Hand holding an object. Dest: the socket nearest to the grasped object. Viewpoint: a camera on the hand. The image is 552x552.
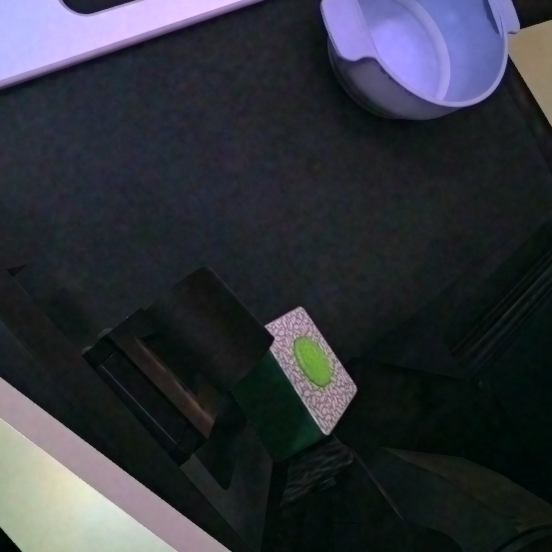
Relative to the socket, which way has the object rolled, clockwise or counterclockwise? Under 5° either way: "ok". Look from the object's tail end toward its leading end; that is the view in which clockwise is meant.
clockwise
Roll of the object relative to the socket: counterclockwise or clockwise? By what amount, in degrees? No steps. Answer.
18° clockwise
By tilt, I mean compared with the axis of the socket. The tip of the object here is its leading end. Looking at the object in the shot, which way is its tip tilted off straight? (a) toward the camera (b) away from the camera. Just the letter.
b
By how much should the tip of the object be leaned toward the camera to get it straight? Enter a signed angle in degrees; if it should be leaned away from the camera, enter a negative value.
11°
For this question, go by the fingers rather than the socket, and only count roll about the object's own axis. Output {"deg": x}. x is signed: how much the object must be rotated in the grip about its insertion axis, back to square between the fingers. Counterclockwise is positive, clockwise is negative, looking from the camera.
{"deg": 16}
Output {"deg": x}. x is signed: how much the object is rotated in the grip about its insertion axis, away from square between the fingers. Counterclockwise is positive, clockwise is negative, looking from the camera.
{"deg": -16}
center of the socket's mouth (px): (206, 408)
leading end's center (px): (268, 390)
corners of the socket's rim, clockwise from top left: (190, 339), (248, 415), (227, 495), (150, 399)
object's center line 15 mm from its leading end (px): (299, 370)
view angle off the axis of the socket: 59°
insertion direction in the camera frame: [-0.80, 0.56, 0.21]
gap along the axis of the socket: 25 mm
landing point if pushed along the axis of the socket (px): (214, 422)
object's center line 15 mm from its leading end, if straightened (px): (302, 369)
